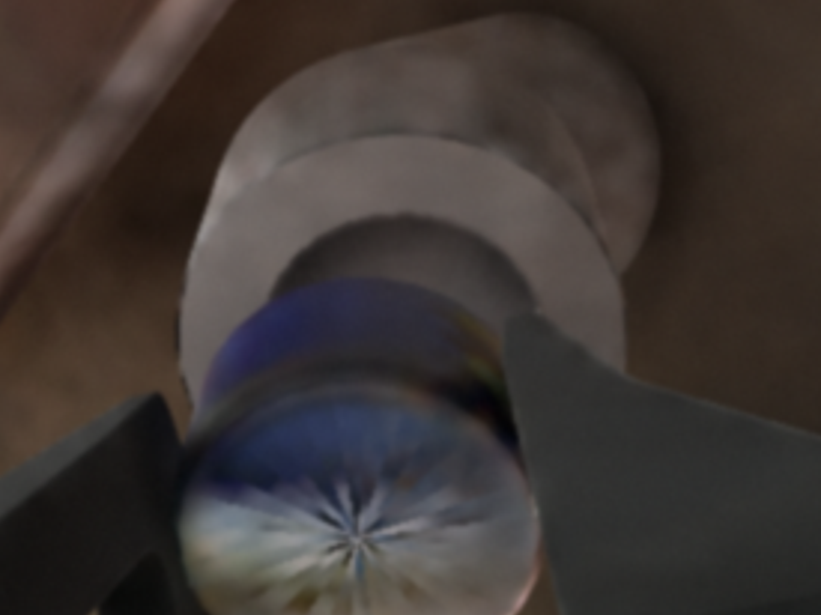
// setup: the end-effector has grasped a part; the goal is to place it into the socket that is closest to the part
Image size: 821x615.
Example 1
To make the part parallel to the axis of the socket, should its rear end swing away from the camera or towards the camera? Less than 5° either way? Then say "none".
none
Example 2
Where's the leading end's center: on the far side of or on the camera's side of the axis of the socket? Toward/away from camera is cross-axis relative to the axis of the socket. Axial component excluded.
Camera's side
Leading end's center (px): (364, 433)
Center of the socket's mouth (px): (401, 345)
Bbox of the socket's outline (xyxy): [259, 213, 543, 469]
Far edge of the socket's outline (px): (396, 470)
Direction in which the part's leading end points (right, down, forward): [0.02, -0.35, 0.94]
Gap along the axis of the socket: 33.3 mm
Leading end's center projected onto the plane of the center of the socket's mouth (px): (373, 278)
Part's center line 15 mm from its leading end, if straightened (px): (359, 529)
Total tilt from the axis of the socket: 0.2°
